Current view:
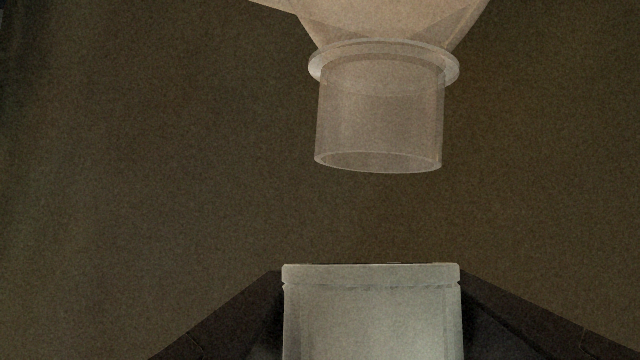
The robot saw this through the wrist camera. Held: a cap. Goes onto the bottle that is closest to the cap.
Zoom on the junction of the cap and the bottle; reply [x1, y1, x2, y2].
[200, 20, 540, 360]
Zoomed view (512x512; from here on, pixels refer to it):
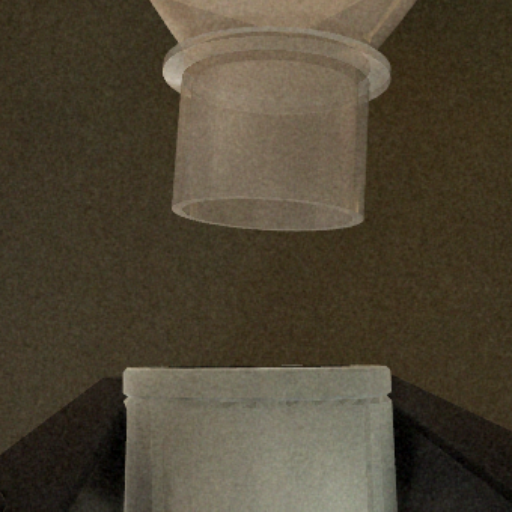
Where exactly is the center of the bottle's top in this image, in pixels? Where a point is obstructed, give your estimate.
(266, 216)
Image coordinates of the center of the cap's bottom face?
(254, 366)
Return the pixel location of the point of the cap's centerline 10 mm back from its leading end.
(256, 449)
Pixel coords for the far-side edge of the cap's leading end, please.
(254, 365)
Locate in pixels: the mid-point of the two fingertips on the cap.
(232, 412)
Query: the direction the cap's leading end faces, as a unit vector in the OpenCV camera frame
[-0.01, -0.99, 0.15]
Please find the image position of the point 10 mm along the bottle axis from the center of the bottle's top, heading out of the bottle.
(261, 292)
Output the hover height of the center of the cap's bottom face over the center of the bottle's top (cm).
1.94
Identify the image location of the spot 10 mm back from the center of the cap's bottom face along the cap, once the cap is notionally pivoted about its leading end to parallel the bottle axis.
(249, 449)
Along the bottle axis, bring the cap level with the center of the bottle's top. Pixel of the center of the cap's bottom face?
(264, 211)
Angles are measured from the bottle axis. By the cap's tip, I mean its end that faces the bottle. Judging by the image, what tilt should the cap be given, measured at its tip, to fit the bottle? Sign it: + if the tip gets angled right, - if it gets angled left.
5°
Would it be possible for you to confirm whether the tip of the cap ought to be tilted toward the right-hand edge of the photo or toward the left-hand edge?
It ought to be tilted toward the right-hand edge.
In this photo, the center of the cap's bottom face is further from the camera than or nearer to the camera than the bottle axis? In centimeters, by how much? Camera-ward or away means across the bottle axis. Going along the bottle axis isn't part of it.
0.29 cm nearer
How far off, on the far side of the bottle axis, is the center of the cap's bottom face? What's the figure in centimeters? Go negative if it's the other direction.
-0.29
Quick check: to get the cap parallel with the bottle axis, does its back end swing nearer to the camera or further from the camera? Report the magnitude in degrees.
0°
